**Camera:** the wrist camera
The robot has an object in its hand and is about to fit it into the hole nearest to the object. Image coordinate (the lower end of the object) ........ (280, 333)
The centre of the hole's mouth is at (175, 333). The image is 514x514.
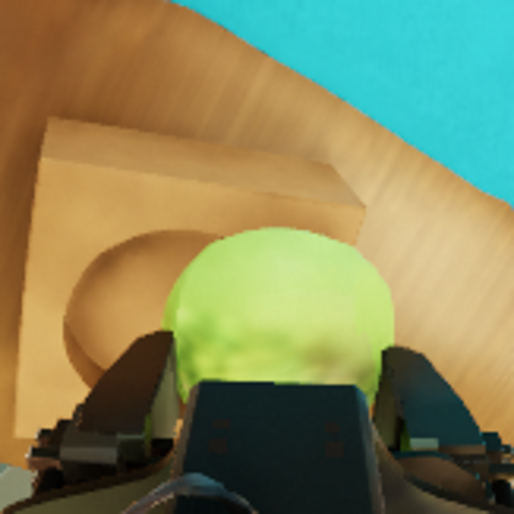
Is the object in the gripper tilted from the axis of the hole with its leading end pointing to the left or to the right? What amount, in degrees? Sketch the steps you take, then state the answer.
Leading end at (280, 333)
20 mm back along its center line: (280, 378)
If it were straight, that would be at (299, 377)
The difference has a component of 18.9 px to the left
At about 4.04 px/mm, that's 18.9 / 4.04 = 4.7 mm
Its tail end leans asin(4.7 / 20) = 14° that way, so its leading end points to the right
So: 14 degrees right
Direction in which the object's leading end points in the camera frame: [-0.06, -0.45, 0.89]
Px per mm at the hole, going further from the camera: 2.9
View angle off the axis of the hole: 34 degrees
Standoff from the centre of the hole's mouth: 15.1 mm
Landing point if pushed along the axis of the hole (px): (268, 304)
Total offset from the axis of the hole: 27.8 mm
